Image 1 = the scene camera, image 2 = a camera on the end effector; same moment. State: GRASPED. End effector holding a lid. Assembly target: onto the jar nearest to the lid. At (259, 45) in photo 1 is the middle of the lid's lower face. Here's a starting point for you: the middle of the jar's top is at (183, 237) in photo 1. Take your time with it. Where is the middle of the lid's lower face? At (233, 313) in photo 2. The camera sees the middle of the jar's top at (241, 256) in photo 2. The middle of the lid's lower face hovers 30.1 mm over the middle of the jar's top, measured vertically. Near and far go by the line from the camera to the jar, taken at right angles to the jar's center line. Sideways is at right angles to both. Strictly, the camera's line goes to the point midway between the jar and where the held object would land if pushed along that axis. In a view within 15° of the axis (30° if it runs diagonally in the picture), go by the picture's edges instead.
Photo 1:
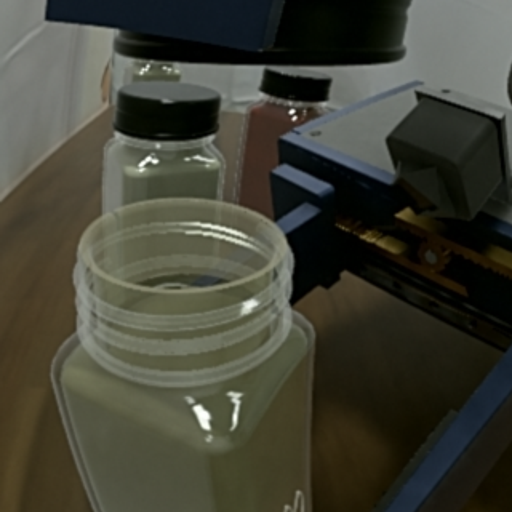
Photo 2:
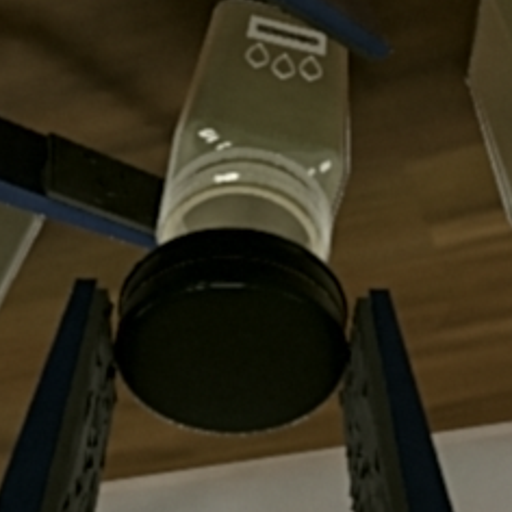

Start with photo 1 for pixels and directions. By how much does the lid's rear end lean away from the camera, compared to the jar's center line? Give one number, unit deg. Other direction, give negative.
-1

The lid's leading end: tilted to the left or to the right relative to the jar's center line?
Right

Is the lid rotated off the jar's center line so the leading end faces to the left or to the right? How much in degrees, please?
Right, 6°

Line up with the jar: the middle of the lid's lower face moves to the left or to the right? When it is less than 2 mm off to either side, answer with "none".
Left

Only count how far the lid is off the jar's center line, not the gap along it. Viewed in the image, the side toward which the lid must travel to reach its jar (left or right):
Left

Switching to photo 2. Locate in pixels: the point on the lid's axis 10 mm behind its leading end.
(231, 354)

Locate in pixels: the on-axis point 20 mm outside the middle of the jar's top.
(232, 315)

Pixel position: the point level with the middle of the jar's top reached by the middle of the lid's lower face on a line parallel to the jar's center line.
(247, 222)

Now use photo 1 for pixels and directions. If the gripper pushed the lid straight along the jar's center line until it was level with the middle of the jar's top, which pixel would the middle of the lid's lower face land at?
(230, 250)

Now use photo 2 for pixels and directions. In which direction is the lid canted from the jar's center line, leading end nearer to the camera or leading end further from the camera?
Nearer

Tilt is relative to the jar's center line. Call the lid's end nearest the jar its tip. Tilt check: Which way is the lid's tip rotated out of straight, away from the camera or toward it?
The tip is rotated 5° toward the camera.
